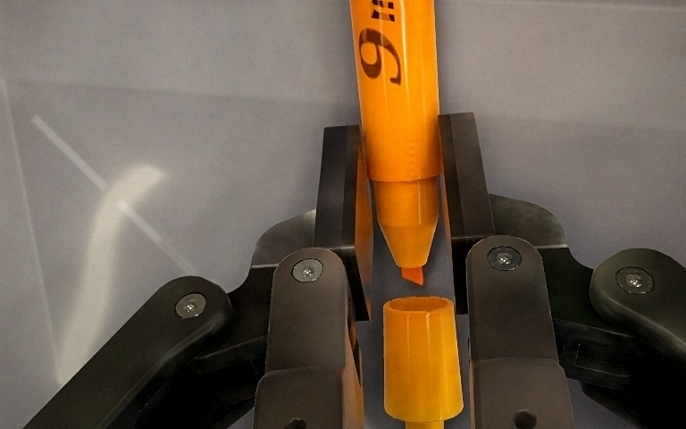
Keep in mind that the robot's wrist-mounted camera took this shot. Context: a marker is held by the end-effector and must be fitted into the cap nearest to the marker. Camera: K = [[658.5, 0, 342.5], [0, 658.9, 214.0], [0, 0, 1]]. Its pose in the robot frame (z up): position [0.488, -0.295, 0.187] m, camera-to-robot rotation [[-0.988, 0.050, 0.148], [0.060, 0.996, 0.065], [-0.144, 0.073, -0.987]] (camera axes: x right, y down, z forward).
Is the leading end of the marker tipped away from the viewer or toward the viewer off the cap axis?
away

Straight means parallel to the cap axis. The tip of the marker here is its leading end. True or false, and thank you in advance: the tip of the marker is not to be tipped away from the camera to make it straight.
True

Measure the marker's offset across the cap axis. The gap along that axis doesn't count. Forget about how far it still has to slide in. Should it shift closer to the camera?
Yes

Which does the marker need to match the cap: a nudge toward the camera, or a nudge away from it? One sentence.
It needs a nudge toward the camera.

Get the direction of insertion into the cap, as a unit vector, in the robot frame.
[0.00, 1.00, -0.03]

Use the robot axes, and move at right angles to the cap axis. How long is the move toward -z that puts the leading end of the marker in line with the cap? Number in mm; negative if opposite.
-2

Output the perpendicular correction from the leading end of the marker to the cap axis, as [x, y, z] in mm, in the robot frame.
[-0.5, 0.1, 1.9]

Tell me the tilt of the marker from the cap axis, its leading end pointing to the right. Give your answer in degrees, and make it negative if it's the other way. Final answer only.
+1

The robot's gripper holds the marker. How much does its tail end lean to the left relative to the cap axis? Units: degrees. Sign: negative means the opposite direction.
+1

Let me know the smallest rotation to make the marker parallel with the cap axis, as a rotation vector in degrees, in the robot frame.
[9, 0, -1]
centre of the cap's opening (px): [418, 303]
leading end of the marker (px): [415, 284]
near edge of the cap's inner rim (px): [418, 311]
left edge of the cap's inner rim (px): [388, 305]
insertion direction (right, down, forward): [0.06, 0.99, 0.10]
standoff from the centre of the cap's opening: 4 mm
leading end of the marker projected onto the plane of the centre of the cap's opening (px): [416, 301]
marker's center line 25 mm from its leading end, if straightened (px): [409, 176]
